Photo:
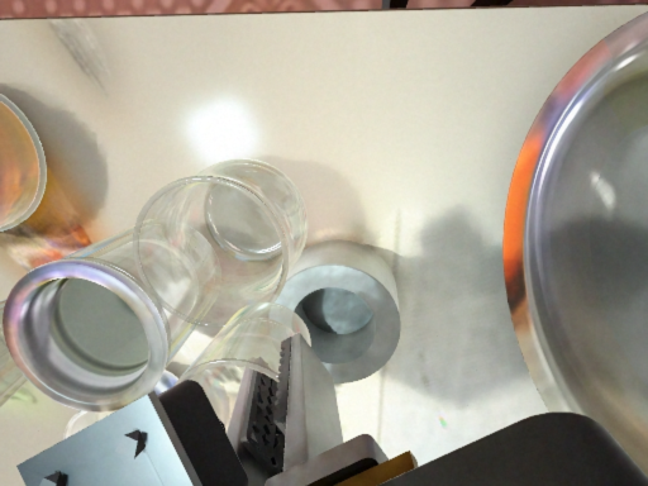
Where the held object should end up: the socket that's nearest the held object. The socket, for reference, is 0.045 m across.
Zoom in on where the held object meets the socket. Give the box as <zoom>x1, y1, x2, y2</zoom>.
<zoom>130, 190, 410, 470</zoom>
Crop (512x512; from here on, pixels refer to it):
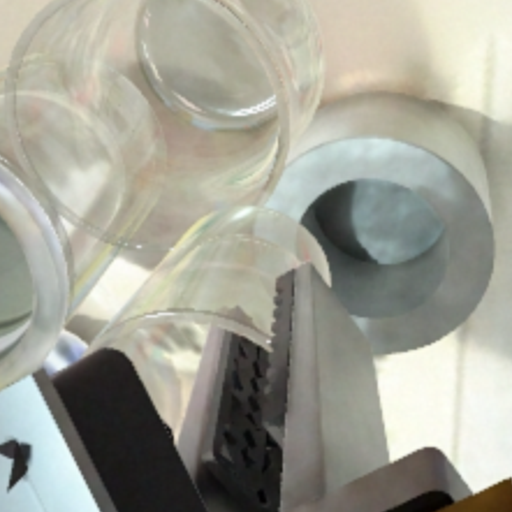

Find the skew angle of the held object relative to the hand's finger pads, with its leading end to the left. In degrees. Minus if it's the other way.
-3

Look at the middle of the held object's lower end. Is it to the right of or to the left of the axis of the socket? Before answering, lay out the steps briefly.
Leading end at [253, 273], socket at [371, 250]
Gap along the axis ≈ 39.2 mm
Pushed straight in, it lands at [282, 206]
Its miss has a component of 97.6 px to the left
Scale that way ≈ 3.45 px/mm
Offset = 97.6 / 3.45 = 28.3 mm
So: Left

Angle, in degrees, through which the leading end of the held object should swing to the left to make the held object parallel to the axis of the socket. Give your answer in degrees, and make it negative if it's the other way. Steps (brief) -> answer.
Leading end at [253, 273]
20 mm back along its center line: [235, 319]
If it were straight, that would be at [233, 318]
The difference has a component of 2.8 px to the right
At about 4.51 px/mm, that's 2.8 / 4.51 = 0.6 mm
Its tail end leans asin(0.6 / 20) = 2° that way, so its leading end points to the left
So: -2

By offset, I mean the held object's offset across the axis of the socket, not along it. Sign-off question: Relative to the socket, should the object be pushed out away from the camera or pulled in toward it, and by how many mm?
Out away from the camera, 5.1 mm

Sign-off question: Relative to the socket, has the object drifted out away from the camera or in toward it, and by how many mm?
In toward the camera, 5.1 mm
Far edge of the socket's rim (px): [350, 314]
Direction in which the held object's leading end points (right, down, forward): [0.07, -0.30, 0.95]
